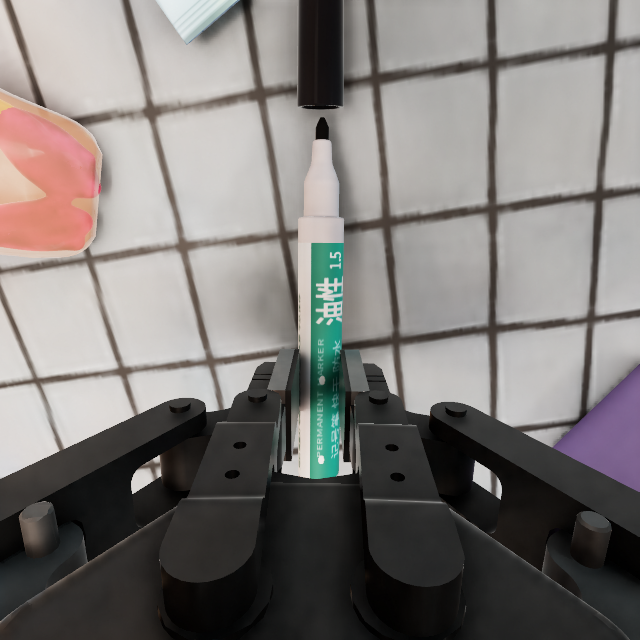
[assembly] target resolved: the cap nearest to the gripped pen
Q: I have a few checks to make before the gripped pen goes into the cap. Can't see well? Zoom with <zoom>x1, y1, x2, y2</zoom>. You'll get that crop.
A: <zoom>240, 90, 370, 220</zoom>
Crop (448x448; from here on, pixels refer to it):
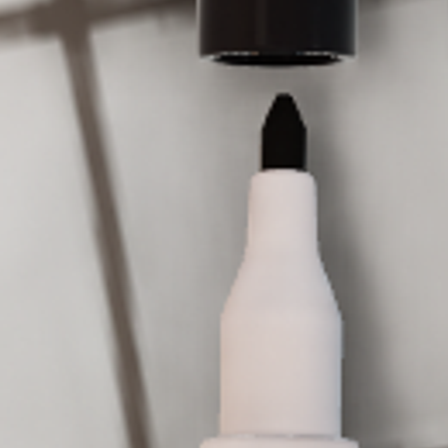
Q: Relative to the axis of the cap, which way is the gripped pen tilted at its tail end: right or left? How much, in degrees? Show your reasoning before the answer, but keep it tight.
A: Leading end at (283, 96)
20 mm back along its center line: (281, 318)
If it were straight, that would be at (283, 320)
The difference has a component of 1.6 px left
At about 10.38 px/mm, that's 1.6 / 10.38 = 0.2 mm
Its tail end leans asin(0.2 / 20) = 1° that way, so its leading end points right
Answer: left, 1 degree
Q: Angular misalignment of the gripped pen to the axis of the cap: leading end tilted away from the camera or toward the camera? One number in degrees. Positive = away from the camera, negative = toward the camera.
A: +10
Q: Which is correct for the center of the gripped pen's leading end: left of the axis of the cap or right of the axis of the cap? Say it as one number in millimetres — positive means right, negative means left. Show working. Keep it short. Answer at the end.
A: Leading end at (283, 96), cap at (277, 60)
Gap along the axis ≈ 3.3 mm
Pushed straight in, it lands at (283, 57)
Its miss has a component of 6.3 px right
Scale that way ≈ 10.74 px/mm
Offset = 6.3 / 10.74 = 0.6 mm
Answer: +0.6
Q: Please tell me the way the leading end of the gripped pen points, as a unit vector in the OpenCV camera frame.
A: [0.01, -0.99, -0.17]
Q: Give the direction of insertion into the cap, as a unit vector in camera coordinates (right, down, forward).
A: [0.00, -0.94, -0.34]
